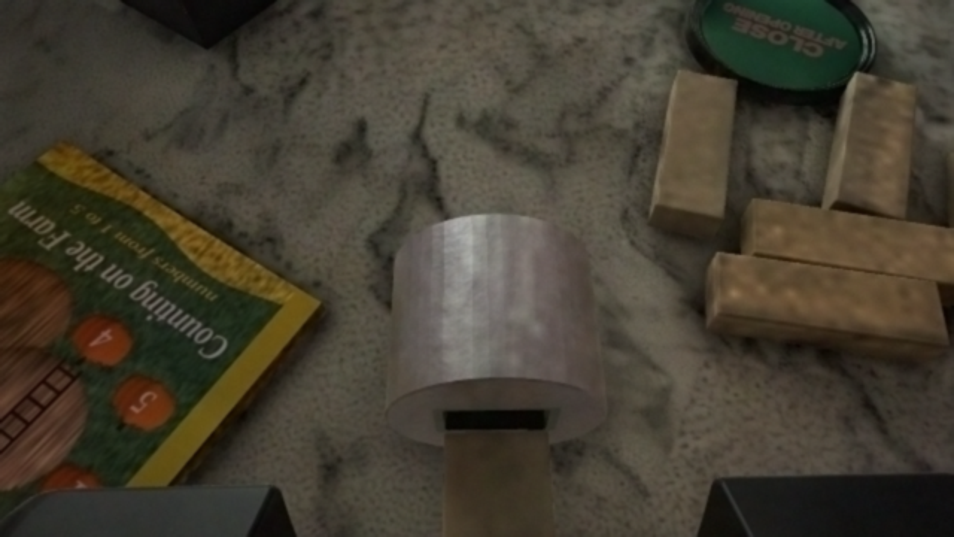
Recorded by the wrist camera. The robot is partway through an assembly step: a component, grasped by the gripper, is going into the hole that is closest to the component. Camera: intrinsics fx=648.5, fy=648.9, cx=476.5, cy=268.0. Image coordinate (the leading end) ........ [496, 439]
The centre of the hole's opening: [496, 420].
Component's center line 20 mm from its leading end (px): [499, 523]
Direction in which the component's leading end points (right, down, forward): [-0.01, -0.85, 0.52]
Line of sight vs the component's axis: 73°
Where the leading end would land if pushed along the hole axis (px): [496, 417]
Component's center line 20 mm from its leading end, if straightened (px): [499, 523]
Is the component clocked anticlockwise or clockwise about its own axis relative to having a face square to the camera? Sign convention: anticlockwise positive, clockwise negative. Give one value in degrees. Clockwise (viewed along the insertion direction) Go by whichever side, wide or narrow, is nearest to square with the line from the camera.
1
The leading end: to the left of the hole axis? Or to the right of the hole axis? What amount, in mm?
0.0 mm
